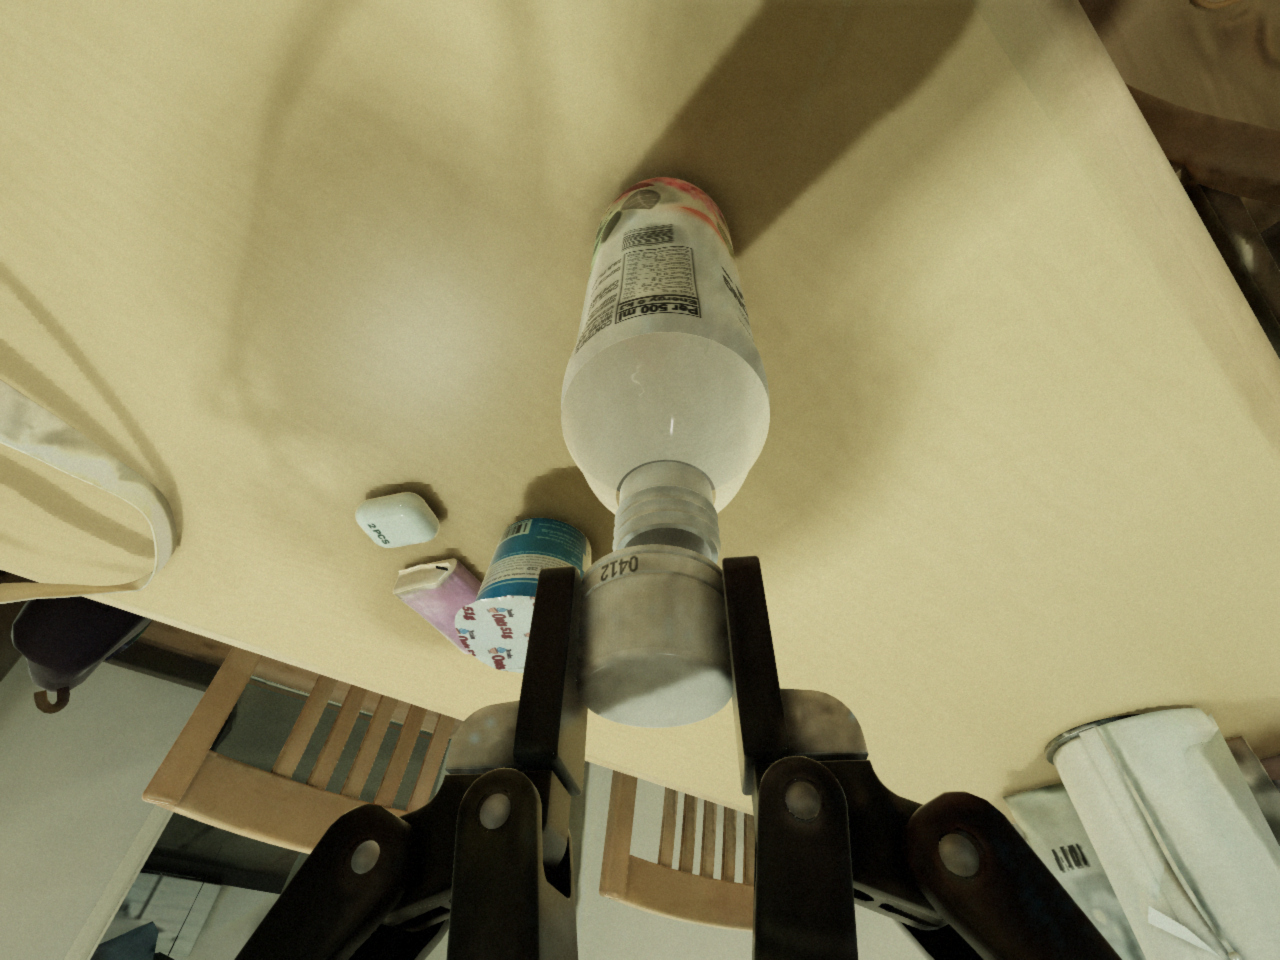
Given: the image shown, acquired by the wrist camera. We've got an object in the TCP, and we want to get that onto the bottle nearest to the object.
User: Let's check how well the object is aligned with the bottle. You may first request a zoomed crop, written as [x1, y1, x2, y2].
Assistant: [550, 440, 860, 750]
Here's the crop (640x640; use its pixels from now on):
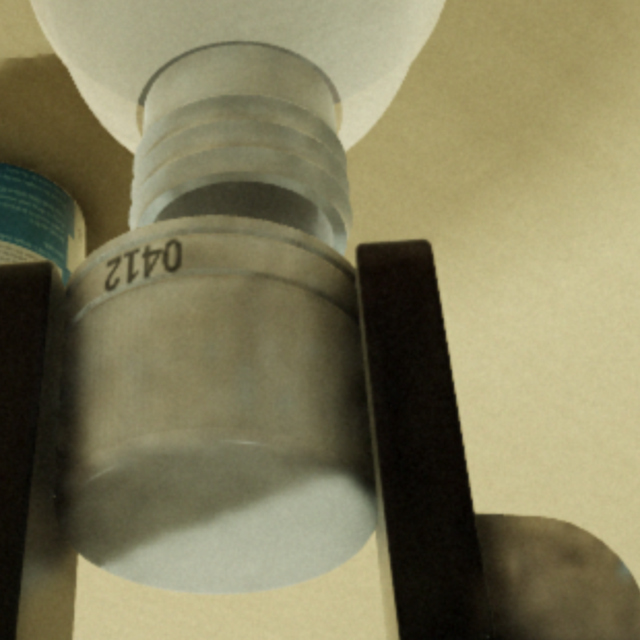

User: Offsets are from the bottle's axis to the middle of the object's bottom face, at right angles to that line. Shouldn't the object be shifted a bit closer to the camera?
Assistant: No

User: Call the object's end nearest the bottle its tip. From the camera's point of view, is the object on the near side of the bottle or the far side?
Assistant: The near side.

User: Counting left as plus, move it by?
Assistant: -2.8 mm

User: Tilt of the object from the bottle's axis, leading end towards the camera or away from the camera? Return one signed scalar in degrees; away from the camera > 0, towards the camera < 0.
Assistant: 0

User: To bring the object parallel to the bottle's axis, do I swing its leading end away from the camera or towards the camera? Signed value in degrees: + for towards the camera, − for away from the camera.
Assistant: 0

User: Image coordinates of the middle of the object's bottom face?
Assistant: (215, 314)

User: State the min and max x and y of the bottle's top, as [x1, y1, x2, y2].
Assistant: [135, 171, 347, 306]

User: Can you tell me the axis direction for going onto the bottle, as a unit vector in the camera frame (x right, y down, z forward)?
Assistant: [0.02, -0.68, 0.73]

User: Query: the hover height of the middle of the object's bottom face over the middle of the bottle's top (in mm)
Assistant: 15.2 mm

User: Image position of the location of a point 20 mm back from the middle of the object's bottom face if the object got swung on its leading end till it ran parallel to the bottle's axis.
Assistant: (214, 493)

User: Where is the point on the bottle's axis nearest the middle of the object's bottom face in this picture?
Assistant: (242, 352)

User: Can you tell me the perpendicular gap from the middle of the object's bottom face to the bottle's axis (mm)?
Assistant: 7.3 mm
